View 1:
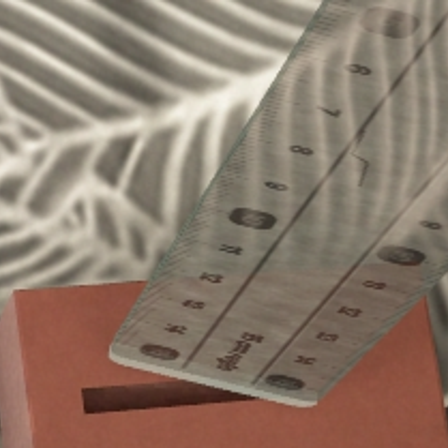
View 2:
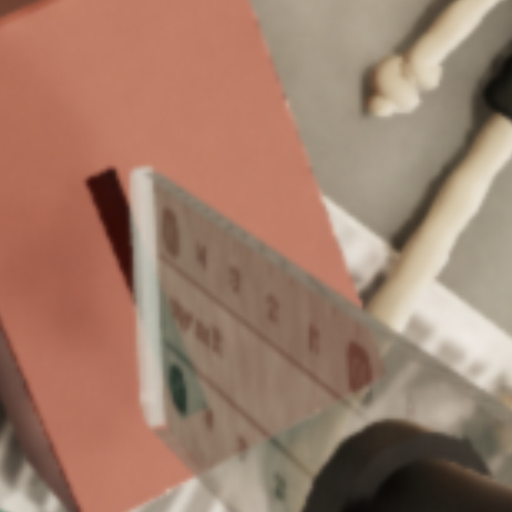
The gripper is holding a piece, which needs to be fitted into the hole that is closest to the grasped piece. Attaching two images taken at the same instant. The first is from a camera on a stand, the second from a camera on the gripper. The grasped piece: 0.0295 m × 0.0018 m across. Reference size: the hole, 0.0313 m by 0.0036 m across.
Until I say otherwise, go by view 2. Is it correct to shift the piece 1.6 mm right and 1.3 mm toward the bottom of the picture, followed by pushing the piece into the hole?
Not yet. Twist the piece 19° counterclockwise, as seen from its rear end. Then make that move, and slide it straight in.
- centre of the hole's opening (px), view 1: (193, 392)
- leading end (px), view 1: (209, 379)
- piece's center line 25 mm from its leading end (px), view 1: (253, 323)
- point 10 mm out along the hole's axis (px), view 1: (209, 373)
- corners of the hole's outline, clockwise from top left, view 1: (81, 388), (299, 370), (303, 395), (84, 414)
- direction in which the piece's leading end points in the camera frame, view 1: [-0.18, 0.27, 0.95]
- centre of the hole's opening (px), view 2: (147, 295)
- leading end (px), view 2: (142, 291)
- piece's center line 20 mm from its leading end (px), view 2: (201, 342)
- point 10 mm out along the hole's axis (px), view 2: (178, 319)
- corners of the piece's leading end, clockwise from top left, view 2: (128, 167), (144, 165), (156, 412), (140, 414)
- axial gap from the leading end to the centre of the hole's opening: 2.7 mm
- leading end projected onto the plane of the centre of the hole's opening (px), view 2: (134, 285)
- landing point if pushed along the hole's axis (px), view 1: (204, 384)
